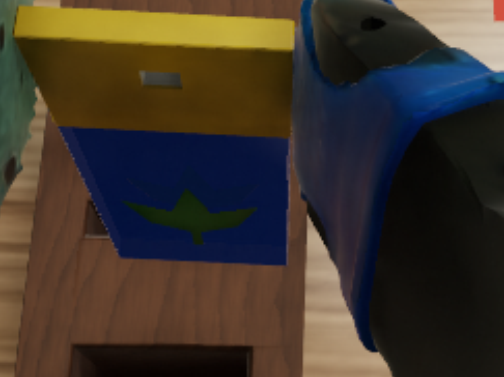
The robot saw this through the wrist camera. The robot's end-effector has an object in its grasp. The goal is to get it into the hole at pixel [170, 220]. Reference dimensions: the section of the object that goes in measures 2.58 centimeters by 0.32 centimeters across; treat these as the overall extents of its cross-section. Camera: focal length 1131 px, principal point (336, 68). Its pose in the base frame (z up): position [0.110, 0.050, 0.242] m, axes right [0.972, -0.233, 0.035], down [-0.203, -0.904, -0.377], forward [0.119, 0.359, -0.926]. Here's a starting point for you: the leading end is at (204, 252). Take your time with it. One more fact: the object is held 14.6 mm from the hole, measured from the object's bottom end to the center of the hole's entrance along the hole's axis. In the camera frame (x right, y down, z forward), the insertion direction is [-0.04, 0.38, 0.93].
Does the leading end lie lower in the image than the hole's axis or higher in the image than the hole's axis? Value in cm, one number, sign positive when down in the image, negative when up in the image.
0.9
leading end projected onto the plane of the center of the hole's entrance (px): (210, 272)

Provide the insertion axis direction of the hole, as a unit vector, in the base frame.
[0.00, 0.00, -1.00]
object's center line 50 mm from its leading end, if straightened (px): (171, 152)

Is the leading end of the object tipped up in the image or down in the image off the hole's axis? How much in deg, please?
down, 3 degrees

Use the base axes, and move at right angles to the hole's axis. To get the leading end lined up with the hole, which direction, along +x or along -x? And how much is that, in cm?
-x, 0.5 cm

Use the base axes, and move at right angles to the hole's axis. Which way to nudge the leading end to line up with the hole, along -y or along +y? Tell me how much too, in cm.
+y, 1.0 cm
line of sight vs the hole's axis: 16 degrees
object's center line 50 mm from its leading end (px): (177, 131)
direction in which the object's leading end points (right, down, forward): [-0.04, 0.42, 0.90]

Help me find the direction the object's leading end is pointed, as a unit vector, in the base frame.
[-0.02, -0.05, -1.00]
